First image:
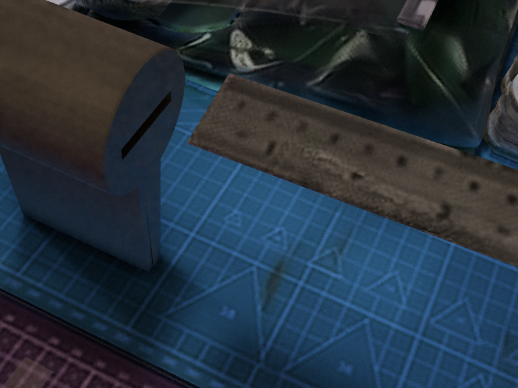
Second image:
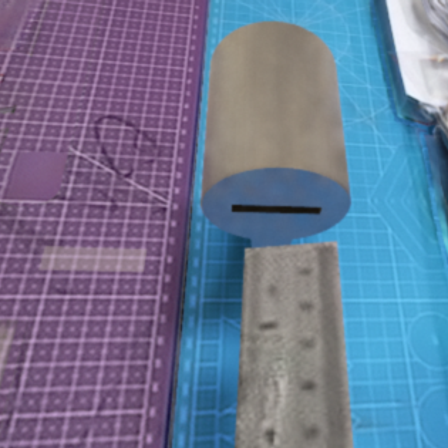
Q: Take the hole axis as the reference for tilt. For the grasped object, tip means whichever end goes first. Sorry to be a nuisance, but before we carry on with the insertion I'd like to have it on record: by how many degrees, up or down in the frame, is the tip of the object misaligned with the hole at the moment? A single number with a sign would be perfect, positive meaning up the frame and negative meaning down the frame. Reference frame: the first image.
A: -2°

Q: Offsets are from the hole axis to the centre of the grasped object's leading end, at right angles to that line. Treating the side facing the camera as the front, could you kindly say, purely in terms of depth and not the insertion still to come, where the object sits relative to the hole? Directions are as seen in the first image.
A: In front of it

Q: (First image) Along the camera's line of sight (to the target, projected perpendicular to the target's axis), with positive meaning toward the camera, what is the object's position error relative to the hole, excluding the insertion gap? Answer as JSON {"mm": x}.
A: {"mm": 10.0}

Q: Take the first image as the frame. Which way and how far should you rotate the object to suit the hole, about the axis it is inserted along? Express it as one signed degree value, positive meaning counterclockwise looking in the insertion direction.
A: -14°

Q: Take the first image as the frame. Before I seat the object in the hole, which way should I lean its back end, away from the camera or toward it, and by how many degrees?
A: Away from the camera, by 5 degrees.

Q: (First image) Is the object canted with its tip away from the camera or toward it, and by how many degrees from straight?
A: Tip away from the camera, 5°

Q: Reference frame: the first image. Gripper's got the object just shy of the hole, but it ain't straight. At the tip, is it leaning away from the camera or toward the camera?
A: Away

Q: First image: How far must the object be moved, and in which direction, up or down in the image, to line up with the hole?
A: 11.6 mm down
